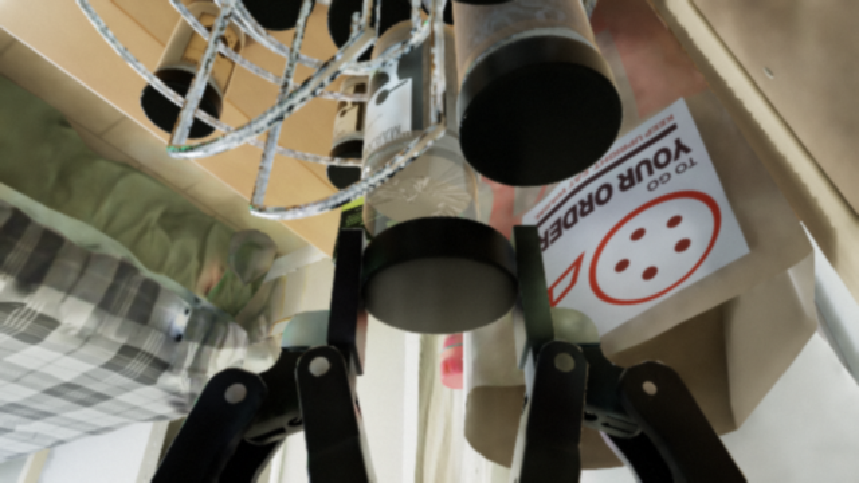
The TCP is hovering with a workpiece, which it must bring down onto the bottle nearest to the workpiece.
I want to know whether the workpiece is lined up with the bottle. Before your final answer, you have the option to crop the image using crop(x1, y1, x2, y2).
crop(270, 40, 620, 390)
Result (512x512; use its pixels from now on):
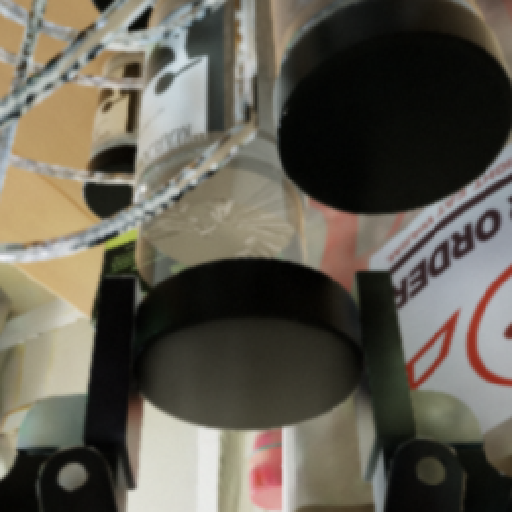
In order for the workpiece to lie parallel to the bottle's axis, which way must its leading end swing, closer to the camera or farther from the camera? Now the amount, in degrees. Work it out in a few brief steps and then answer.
Leading end at [247, 327]
10 mm back along its center line: [248, 369]
If it were straight, that would be at [248, 369]
The difference has a component of 0.2 px closer to the camera
At about 2.61 px/mm, that's 0.2 / 2.61 = 0.1 mm
Its back end leans asin(0.1 / 10) = 1° that way, so its leading end points farther from the camera
=> 1° closer
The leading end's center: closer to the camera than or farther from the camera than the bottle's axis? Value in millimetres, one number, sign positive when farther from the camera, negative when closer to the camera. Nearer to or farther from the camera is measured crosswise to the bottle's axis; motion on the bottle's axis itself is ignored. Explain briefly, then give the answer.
Leading end at [247, 327], bottle at [221, 223]
Gap along the axis ≈ 36.7 mm
Pushed straight on, it lands at [243, 194]
Its miss has a component of 28.3 px closer to the camera
Scale that way ≈ 2.88 px/mm
Offset = 28.3 / 2.88 = 9.8 mm
=> -9.8
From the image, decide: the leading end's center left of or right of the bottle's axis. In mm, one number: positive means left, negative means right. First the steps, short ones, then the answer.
Leading end at [247, 327], bottle at [221, 223]
Gap along the axis ≈ 36.7 mm
Pushed straight on, it lands at [243, 194]
Its miss has a component of 22.5 px right
Scale that way ≈ 4.23 px/mm
Offset = 22.5 / 4.23 = 5.3 mm
=> -5.3
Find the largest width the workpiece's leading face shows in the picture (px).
225
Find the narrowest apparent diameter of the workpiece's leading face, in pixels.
126
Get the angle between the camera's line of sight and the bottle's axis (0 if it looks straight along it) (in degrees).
48
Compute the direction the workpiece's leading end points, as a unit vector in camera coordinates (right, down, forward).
[-0.01, -0.80, 0.60]
